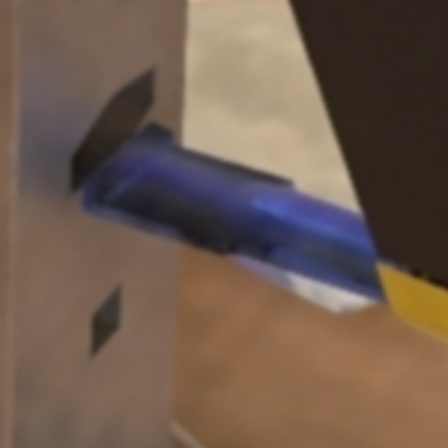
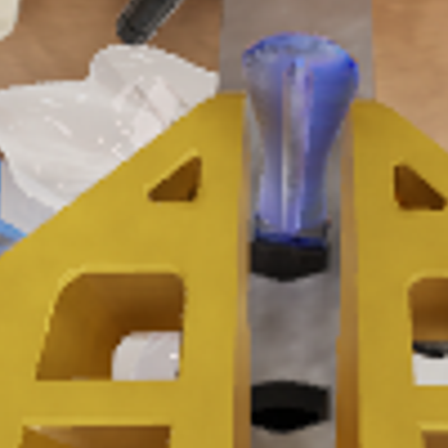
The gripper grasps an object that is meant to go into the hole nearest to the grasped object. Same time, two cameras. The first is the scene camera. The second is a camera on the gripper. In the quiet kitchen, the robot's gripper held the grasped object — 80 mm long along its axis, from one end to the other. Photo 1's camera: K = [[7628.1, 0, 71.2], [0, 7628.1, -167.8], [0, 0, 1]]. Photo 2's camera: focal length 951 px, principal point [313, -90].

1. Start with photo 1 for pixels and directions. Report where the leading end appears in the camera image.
[115, 165]
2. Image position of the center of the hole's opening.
[112, 128]
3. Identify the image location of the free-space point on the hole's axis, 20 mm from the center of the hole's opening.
[330, 214]
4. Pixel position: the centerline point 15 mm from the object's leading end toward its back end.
[277, 221]
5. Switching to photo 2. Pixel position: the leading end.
[290, 238]
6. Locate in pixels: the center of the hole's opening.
[285, 258]
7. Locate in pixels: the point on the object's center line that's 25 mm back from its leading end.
[292, 202]
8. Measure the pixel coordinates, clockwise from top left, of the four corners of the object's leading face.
[256, 223], [327, 233], [324, 253], [253, 243]
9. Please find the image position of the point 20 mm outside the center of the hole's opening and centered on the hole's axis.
[286, 224]
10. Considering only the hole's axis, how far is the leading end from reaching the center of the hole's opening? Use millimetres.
0.8 mm
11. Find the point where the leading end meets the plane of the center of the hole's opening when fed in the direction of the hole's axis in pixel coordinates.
[290, 239]
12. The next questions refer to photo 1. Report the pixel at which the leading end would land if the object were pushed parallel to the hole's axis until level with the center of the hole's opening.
[106, 162]
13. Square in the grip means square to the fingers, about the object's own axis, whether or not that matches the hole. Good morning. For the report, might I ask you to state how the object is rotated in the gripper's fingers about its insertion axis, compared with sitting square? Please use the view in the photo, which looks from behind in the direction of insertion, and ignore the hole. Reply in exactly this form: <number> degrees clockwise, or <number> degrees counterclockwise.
7.2 degrees clockwise
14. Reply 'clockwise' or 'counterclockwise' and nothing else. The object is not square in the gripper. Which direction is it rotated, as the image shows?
clockwise
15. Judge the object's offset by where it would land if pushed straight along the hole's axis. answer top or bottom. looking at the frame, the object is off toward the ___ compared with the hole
bottom
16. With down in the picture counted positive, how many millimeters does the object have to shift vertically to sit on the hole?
-2.7 mm
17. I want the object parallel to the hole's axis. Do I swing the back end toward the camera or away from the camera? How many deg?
2.4° away
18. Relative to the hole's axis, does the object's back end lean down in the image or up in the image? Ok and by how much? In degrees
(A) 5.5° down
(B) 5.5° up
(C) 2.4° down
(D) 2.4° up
D
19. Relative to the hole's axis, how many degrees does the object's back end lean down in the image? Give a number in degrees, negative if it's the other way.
-2.4
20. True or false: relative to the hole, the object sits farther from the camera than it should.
True
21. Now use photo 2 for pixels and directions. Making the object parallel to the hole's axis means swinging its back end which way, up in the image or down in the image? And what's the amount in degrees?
3.4° up
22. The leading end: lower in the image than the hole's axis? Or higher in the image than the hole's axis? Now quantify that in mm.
2.9 mm higher
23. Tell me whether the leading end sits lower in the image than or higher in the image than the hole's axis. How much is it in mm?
2.9 mm higher
